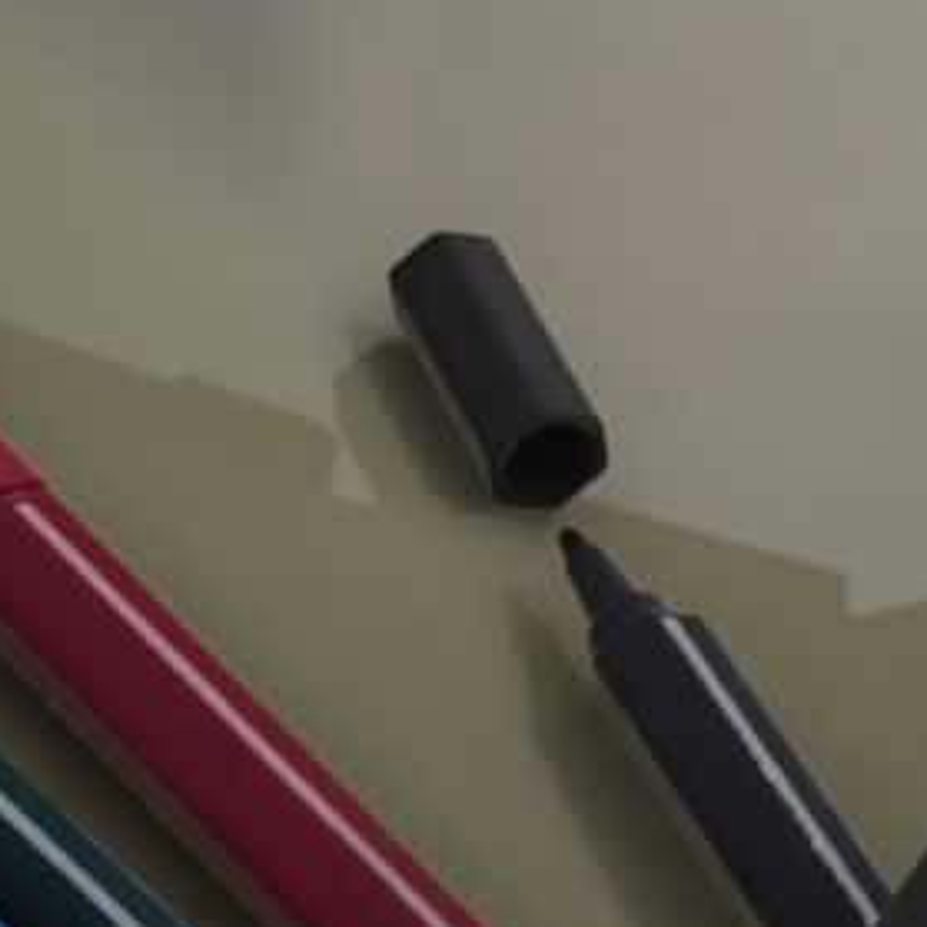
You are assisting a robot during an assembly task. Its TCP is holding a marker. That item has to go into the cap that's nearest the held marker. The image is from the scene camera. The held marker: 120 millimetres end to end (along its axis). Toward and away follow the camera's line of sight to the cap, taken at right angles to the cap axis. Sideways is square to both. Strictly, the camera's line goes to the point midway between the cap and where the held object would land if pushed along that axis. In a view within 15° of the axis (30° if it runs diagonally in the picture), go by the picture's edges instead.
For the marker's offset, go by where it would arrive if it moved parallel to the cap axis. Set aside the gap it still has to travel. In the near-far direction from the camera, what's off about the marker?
It's too near the camera.
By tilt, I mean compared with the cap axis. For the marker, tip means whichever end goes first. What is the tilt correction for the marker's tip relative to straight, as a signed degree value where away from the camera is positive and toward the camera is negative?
-1.7°
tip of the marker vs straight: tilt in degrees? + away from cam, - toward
+1.7°
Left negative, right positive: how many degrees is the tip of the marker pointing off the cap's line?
-3.1°
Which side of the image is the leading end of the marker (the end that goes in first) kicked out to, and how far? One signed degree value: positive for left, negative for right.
3.1°
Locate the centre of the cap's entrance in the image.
(550, 462)
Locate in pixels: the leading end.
(562, 528)
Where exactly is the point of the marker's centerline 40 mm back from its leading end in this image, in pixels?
(771, 839)
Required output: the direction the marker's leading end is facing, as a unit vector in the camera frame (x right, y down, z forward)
[-0.40, -0.58, 0.71]
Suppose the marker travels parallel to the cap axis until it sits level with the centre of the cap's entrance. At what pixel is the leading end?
(521, 456)
